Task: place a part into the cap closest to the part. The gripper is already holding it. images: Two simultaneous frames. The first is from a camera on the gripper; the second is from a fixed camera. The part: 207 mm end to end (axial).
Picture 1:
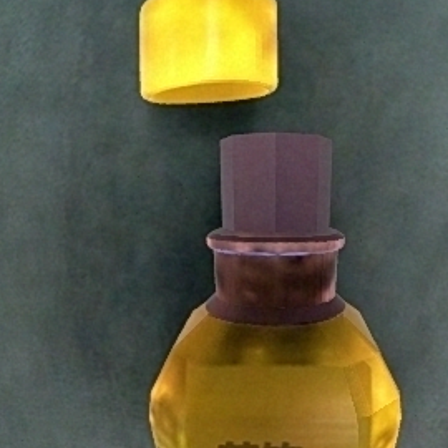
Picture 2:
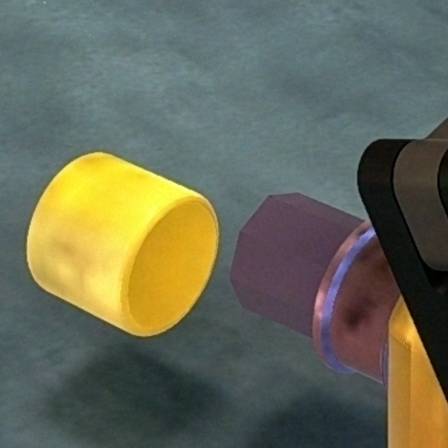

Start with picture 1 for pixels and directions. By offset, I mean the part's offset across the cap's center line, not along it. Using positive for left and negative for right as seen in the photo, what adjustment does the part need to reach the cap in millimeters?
+14 mm
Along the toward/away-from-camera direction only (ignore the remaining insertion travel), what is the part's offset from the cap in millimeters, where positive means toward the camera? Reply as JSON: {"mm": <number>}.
{"mm": 3}
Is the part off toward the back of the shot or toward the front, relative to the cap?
Toward the front
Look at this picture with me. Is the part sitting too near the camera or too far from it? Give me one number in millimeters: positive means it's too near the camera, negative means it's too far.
+3 mm
